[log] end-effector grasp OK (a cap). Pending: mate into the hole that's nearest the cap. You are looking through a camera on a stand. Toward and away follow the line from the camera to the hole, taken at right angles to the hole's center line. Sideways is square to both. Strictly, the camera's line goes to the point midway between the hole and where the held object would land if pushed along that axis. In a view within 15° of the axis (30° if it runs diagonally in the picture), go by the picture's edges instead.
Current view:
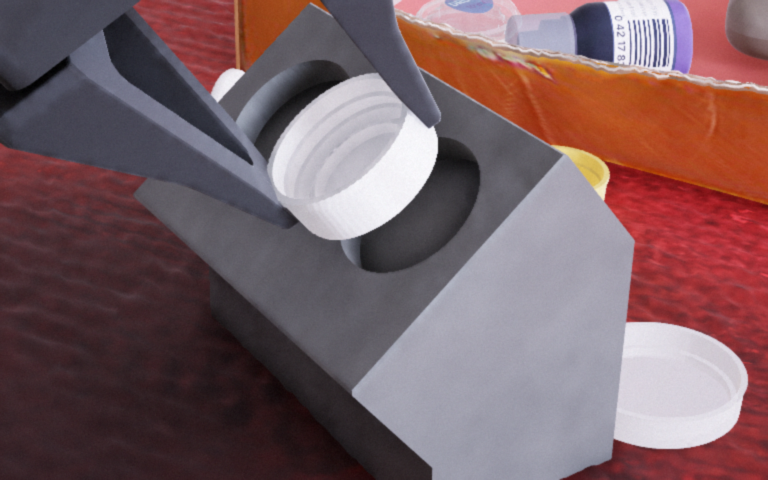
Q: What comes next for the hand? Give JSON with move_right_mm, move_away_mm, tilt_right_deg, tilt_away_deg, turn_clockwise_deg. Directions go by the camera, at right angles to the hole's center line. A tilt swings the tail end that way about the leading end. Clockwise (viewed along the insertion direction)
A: {"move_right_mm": 2.1, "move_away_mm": 1.7, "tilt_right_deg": -1, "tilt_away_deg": -6, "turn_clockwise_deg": 0}
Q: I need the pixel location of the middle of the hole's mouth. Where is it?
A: (408, 203)
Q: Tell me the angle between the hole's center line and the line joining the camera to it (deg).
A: 49.1
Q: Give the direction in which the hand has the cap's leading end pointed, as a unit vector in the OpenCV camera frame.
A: [0.55, 0.61, 0.58]
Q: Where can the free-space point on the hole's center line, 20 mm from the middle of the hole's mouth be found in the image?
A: (358, 149)
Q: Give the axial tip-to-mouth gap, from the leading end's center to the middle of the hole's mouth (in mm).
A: 12.8
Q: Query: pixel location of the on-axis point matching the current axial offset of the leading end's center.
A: (376, 169)
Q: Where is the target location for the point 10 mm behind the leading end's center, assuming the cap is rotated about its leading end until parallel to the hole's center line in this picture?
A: (347, 152)
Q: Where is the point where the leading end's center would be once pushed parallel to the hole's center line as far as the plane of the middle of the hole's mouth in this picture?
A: (404, 214)
